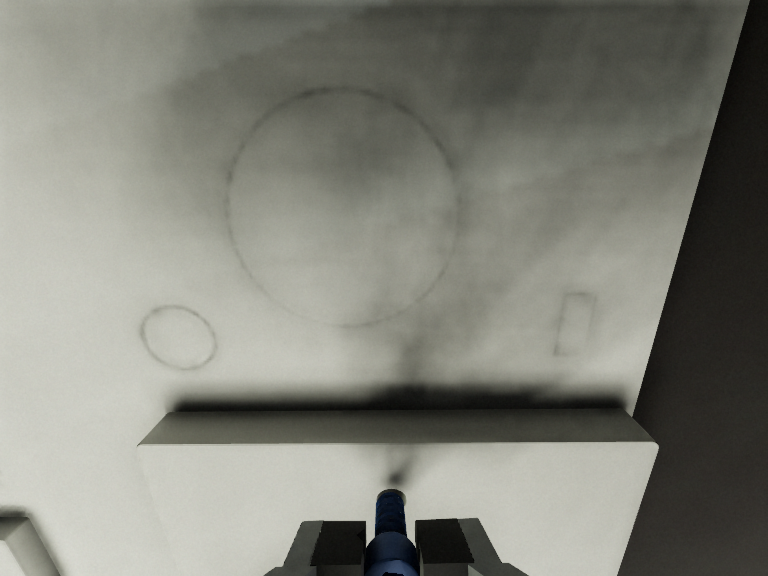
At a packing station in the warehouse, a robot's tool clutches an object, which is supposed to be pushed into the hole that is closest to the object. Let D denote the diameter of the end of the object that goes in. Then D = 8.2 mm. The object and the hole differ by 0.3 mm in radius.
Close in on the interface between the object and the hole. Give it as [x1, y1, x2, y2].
[340, 396, 520, 576]
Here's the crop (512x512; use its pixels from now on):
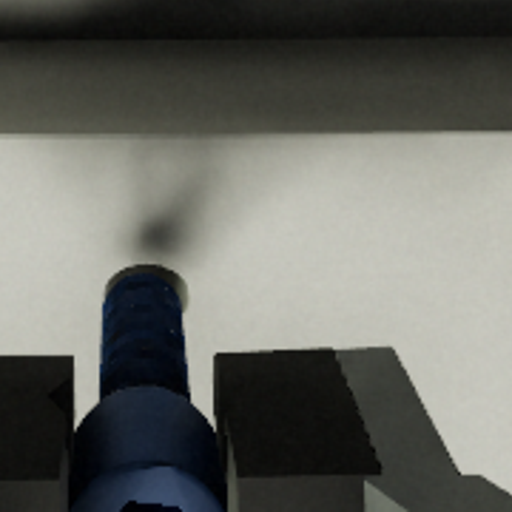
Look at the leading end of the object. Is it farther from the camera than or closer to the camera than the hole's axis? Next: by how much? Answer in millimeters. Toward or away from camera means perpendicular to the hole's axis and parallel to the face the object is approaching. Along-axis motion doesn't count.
Closer, 4.0 mm
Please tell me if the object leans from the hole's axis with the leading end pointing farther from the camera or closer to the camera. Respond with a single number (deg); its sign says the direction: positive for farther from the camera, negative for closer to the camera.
23
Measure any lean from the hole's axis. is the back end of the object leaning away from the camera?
no
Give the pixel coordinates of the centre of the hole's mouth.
[146, 297]
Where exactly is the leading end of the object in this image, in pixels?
[141, 311]
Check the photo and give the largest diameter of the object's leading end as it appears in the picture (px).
84 px
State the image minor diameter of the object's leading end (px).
80 px
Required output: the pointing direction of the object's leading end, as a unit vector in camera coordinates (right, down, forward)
[0.01, 0.06, 1.00]
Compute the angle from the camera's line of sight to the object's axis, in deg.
31°
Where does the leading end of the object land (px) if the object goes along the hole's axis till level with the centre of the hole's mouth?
[141, 270]
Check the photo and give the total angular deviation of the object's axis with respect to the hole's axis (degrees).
23°
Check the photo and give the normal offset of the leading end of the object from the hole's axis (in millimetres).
4.1 mm
